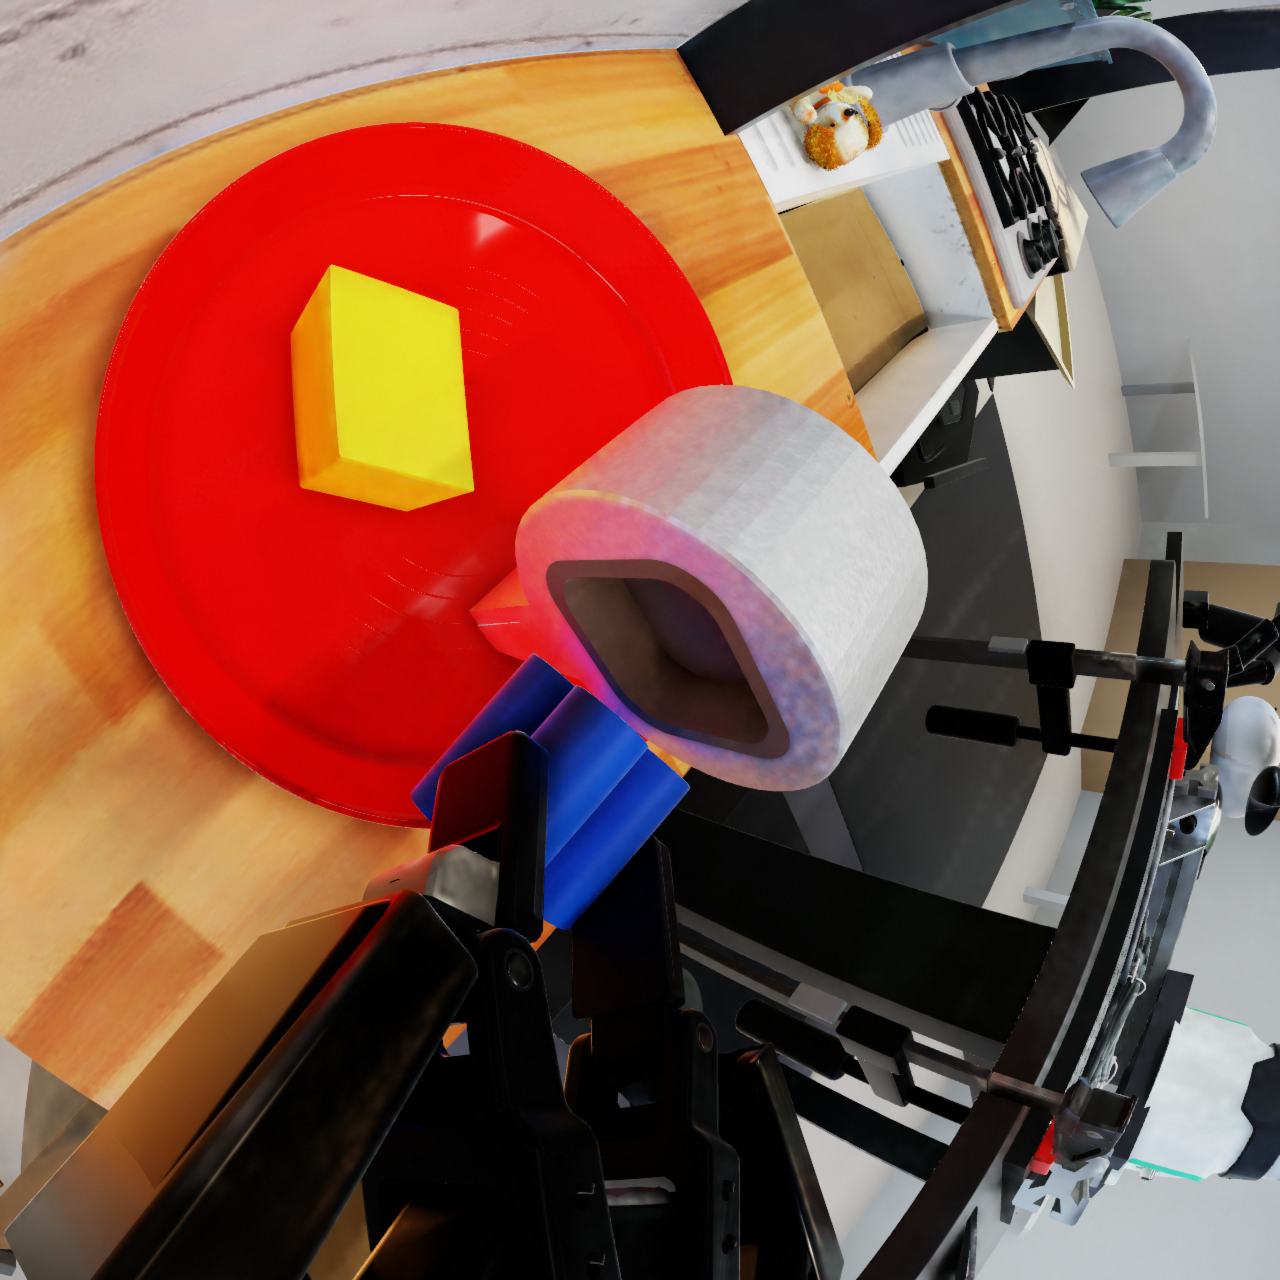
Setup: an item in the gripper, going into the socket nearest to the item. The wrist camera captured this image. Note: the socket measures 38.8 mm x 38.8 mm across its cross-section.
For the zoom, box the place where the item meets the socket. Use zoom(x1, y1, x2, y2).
zoom(430, 410, 870, 850)
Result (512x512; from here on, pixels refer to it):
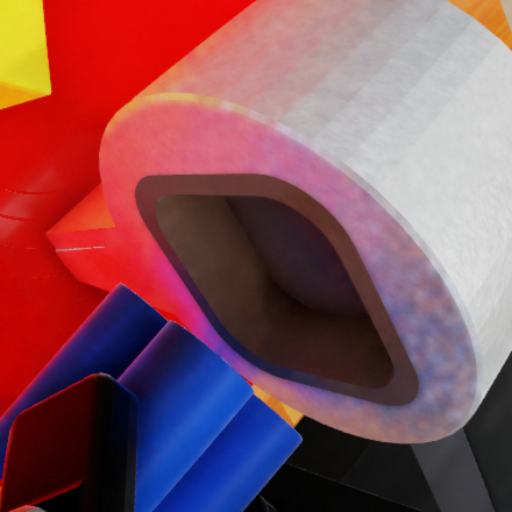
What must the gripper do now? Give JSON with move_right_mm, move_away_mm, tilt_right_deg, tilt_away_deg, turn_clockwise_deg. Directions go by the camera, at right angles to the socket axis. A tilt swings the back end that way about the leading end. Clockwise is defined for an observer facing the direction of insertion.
{"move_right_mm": 0.0, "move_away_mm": -21.0, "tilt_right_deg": 0, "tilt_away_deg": -16, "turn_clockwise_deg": -7}
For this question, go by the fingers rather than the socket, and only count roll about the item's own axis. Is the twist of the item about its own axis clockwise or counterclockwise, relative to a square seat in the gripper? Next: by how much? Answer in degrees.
7° clockwise
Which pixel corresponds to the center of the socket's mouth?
(269,293)
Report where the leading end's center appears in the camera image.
(210,361)
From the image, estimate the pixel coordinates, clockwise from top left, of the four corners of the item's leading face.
(104,269), (215,348), (318,452), (206,370)
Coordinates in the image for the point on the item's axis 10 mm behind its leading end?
(173,404)
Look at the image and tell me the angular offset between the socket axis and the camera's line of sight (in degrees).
63
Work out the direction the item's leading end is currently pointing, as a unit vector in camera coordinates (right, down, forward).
[0.64, -0.74, 0.20]
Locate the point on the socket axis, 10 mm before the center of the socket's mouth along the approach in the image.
(231,337)
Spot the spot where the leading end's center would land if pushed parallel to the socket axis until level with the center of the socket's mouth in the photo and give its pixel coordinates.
(235,332)
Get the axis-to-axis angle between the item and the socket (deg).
16
